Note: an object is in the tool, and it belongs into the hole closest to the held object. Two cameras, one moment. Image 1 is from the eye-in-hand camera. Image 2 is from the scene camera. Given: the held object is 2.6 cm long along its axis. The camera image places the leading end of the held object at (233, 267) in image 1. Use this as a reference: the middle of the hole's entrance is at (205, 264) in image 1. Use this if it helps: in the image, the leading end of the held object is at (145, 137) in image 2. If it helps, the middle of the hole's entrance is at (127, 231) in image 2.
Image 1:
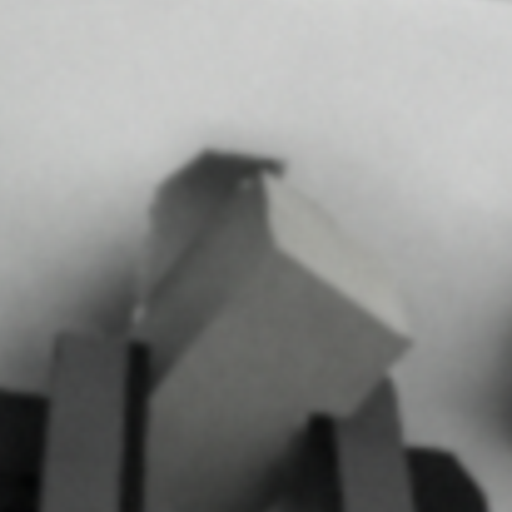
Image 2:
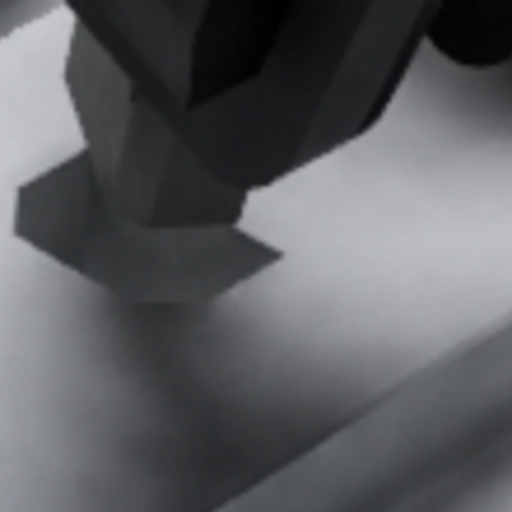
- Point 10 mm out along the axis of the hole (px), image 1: (208, 284)
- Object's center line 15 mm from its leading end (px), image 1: (244, 343)
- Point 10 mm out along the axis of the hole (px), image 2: (135, 72)
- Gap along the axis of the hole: 5 mm
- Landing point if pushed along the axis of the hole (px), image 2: (141, 213)
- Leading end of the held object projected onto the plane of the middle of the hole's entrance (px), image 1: (231, 258)
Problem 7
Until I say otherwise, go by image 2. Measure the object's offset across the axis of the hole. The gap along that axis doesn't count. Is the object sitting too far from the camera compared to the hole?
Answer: Yes
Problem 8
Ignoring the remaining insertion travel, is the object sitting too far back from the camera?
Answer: Yes.
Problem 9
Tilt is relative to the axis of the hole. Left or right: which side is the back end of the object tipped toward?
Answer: Right
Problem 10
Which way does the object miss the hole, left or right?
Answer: right
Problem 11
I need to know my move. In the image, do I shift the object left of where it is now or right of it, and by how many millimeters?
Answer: Left of it, 1 mm
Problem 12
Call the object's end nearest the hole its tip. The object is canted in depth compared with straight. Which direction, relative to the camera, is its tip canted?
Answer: Away from the camera
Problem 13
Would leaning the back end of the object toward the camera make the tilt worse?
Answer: Yes
